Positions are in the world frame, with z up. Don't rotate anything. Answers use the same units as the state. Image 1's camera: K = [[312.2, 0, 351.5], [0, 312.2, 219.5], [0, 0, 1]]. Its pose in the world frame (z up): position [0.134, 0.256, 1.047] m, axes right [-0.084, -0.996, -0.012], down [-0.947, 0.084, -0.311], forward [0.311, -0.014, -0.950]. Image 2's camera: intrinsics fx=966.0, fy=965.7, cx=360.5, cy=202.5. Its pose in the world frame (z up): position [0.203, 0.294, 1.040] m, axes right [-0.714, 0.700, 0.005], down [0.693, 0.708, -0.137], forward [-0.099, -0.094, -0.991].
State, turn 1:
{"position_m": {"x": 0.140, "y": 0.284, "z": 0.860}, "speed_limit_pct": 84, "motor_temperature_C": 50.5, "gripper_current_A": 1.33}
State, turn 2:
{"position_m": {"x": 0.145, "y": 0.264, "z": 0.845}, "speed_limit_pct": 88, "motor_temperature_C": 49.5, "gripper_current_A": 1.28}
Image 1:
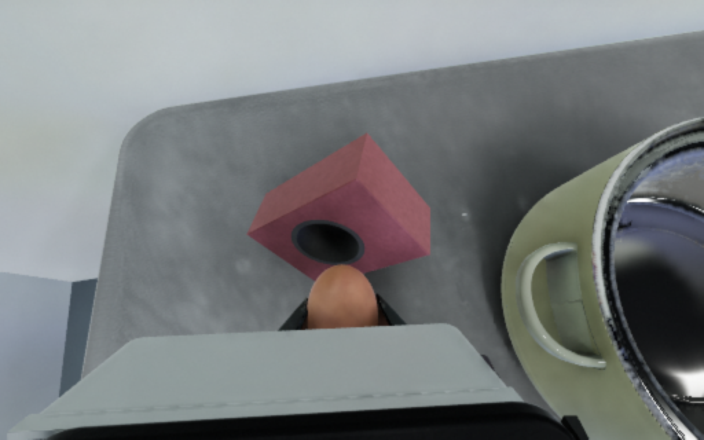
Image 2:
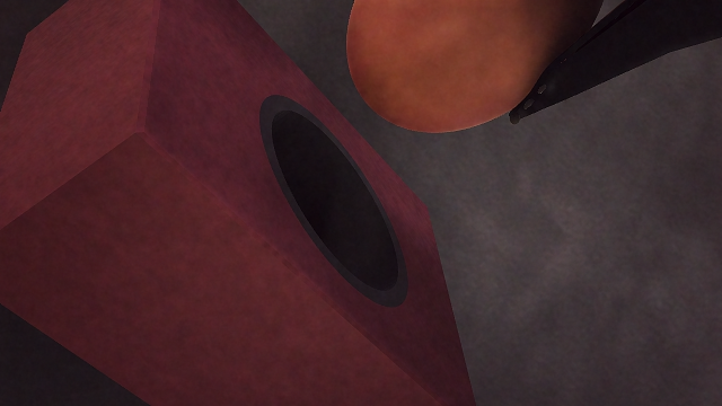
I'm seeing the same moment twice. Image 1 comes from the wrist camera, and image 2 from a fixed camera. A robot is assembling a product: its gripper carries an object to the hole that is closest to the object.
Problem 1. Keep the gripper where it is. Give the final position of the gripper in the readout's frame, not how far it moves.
{"x": 0.145, "y": 0.264, "z": 0.845}

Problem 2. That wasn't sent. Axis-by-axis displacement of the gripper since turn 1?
{"x": 0.005, "y": -0.020, "z": -0.015}
